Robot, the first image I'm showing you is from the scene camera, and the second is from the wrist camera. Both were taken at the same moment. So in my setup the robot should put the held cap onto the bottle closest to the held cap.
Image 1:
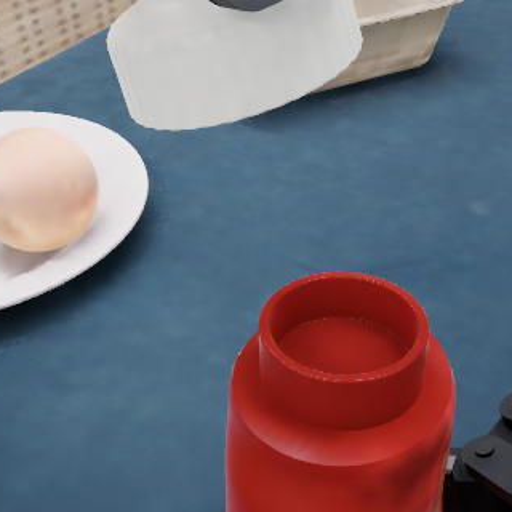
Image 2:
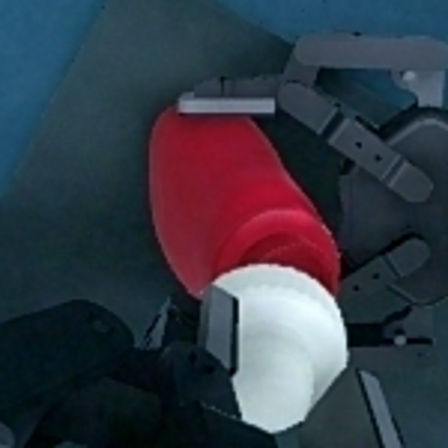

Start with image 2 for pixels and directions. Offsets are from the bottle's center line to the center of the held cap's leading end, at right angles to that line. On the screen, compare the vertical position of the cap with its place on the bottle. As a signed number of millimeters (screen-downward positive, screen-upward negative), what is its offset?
-6 mm

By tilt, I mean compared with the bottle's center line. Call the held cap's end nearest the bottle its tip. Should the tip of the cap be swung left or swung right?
It should be swung left.

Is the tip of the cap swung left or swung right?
It's swung right.

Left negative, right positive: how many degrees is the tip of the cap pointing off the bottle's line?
14.9°

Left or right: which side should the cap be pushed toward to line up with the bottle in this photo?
right
